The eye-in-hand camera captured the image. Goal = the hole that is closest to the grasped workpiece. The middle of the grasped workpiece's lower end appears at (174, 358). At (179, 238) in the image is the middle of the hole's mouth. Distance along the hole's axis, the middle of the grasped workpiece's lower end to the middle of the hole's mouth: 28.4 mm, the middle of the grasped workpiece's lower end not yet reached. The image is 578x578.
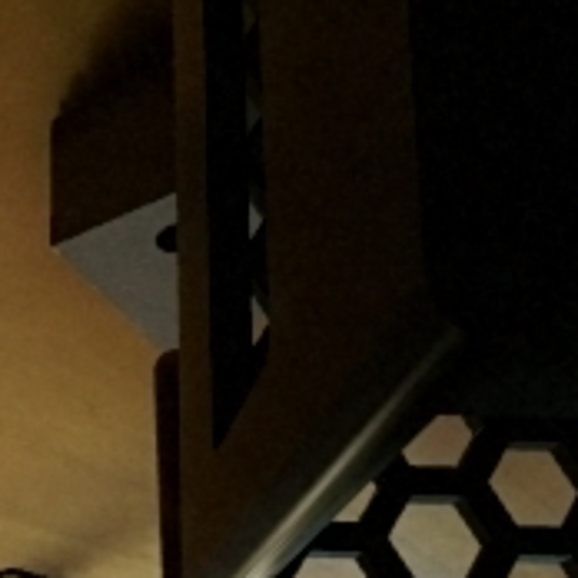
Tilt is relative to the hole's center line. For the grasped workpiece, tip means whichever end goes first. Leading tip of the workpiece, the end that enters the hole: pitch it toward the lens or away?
Toward the lens
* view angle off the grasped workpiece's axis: 52 degrees
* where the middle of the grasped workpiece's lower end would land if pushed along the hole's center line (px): (172, 241)
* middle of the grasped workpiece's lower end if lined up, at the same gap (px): (181, 356)

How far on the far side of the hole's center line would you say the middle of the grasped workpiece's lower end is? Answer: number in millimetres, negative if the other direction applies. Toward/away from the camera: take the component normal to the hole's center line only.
0.7

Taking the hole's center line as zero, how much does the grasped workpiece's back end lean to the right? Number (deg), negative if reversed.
2
